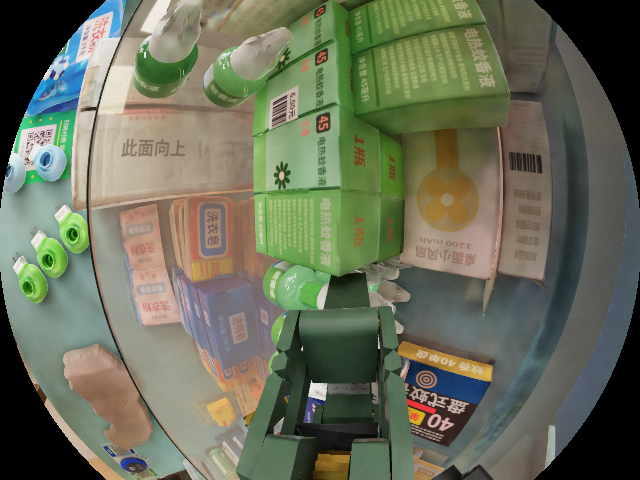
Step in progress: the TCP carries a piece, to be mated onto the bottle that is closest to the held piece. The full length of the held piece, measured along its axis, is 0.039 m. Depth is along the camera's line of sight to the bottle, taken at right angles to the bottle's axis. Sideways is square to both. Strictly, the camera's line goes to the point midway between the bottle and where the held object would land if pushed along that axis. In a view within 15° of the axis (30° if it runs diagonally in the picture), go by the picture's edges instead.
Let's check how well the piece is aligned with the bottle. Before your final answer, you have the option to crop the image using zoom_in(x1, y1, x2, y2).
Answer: zoom_in(290, 240, 390, 340)
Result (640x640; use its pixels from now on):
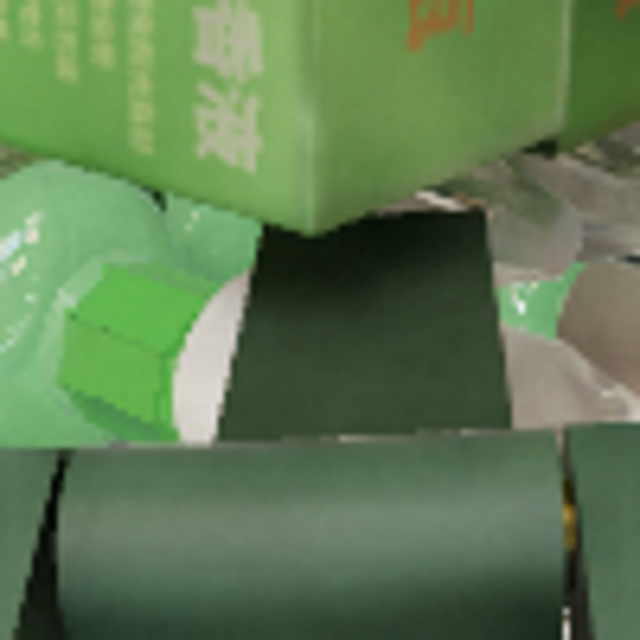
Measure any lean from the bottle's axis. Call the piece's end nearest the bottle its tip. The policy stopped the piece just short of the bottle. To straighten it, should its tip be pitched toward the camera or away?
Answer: Its tip should be pitched toward the camera.
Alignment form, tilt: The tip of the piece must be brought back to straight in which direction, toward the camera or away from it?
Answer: The tip must be brought back 8° toward the camera.
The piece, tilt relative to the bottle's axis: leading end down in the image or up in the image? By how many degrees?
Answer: 8 degrees up
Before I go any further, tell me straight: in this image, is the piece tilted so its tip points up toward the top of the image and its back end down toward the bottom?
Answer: Yes
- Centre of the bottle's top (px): (215, 380)
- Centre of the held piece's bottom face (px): (269, 364)
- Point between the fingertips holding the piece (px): (385, 393)
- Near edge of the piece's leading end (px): (188, 330)
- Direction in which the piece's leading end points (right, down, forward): [-0.58, -0.18, 0.79]
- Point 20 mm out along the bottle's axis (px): (352, 432)
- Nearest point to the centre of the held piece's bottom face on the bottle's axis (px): (256, 396)
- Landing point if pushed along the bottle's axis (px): (227, 349)
